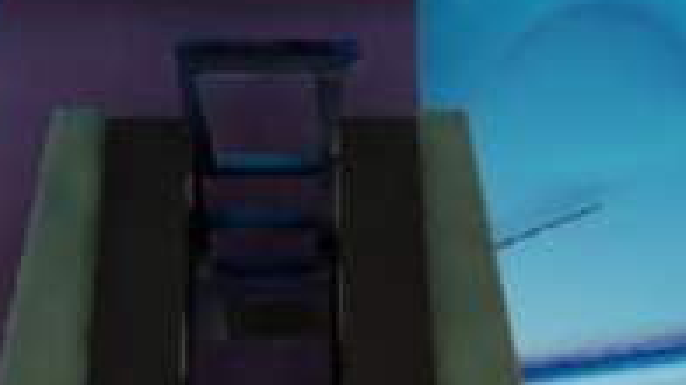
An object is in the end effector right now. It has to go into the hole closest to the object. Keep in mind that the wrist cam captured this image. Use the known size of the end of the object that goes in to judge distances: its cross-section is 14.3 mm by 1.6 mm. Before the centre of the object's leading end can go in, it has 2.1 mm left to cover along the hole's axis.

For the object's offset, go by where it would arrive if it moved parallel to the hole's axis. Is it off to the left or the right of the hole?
left
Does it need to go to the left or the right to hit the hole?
right
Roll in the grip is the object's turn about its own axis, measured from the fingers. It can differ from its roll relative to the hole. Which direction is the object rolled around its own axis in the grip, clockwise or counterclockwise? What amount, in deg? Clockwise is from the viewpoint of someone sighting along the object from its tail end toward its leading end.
clockwise, 1°
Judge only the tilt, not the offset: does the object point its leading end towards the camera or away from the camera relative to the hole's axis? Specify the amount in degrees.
towards, 1°
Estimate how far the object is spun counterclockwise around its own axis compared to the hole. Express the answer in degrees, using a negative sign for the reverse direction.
1
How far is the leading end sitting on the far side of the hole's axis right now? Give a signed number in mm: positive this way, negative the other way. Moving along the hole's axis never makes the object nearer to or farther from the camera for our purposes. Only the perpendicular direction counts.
5.1
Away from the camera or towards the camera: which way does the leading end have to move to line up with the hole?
towards
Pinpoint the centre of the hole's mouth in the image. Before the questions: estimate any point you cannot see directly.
[302, 319]
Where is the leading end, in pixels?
[265, 269]
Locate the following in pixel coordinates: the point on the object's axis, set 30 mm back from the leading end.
[256, 100]
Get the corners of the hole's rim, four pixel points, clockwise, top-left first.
[221, 300], [383, 300], [384, 338], [219, 338]
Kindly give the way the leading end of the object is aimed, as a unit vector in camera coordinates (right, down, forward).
[-0.05, 0.62, 0.78]
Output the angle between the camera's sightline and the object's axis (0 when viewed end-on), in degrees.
30°
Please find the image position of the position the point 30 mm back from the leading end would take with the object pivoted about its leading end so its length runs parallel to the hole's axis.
[250, 103]
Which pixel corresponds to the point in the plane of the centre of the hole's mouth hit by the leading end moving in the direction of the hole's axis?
[266, 279]
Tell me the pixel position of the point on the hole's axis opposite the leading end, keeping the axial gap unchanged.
[302, 310]
